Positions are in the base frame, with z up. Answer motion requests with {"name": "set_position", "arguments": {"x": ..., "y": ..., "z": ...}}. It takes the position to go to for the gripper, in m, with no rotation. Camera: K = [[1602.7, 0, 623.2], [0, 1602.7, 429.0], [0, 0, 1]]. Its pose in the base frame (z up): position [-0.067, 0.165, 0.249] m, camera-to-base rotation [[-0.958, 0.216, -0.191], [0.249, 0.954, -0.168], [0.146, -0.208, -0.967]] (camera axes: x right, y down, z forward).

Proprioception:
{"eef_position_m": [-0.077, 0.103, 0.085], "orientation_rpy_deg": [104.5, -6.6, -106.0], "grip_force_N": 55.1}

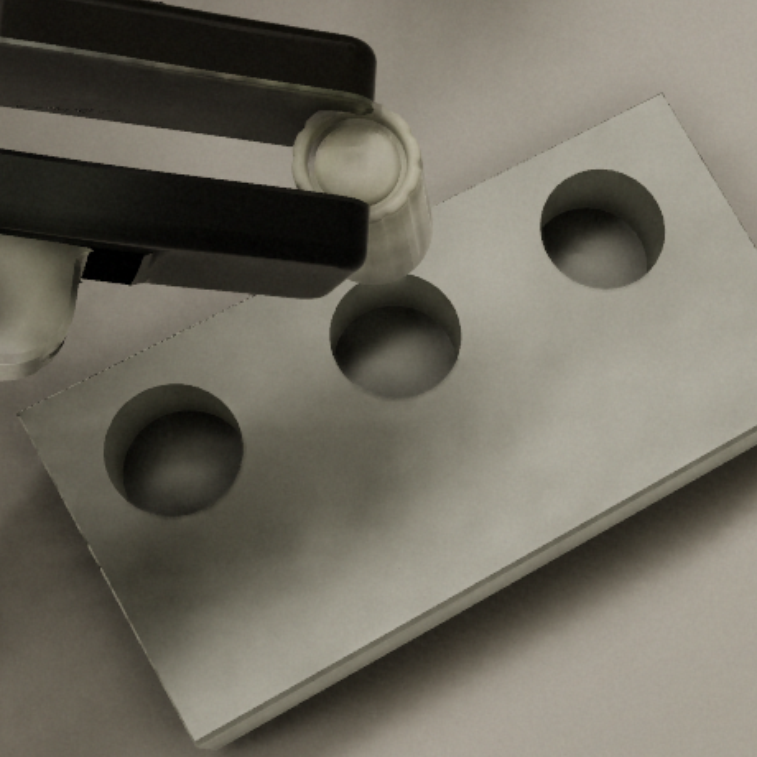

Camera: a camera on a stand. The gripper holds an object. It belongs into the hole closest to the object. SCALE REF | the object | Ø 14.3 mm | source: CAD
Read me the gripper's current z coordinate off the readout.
0.085
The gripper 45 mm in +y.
{"name": "set_position", "arguments": {"x": -0.077, "y": 0.148, "z": 0.085}}
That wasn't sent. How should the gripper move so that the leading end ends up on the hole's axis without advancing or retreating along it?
{"name": "set_position", "arguments": {"x": -0.079, "y": 0.107, "z": 0.085}}
